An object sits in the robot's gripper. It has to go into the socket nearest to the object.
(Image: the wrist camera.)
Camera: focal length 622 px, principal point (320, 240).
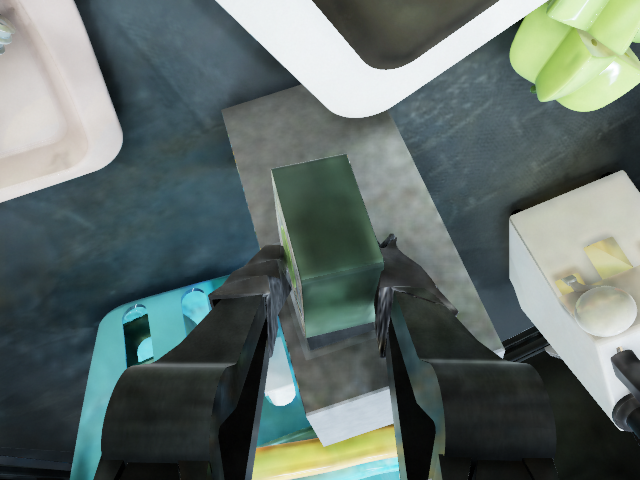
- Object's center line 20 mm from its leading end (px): (325, 245)
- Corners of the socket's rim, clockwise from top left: (277, 249), (343, 227), (380, 327), (307, 351)
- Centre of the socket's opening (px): (326, 286)

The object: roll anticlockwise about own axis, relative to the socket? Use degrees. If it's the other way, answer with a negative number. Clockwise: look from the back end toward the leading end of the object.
-2.0

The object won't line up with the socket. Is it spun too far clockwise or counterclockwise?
It's spun 2.0° too far clockwise.

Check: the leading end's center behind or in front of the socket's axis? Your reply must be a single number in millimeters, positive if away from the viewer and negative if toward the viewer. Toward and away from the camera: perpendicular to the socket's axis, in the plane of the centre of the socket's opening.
+0.2

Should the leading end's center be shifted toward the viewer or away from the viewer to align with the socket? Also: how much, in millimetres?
0.2 mm toward
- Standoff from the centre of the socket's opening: 5.3 mm
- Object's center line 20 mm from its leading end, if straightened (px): (315, 246)
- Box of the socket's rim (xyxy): [277, 227, 380, 351]
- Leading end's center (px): (325, 278)
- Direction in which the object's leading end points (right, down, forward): [0.01, 0.52, 0.86]
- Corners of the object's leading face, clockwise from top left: (279, 236), (342, 222), (375, 323), (305, 340)
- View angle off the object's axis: 27.6°

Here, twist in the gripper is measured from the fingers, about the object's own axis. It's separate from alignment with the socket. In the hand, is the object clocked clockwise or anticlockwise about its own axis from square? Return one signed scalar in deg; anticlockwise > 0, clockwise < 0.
+15.1
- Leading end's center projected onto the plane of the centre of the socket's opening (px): (327, 285)
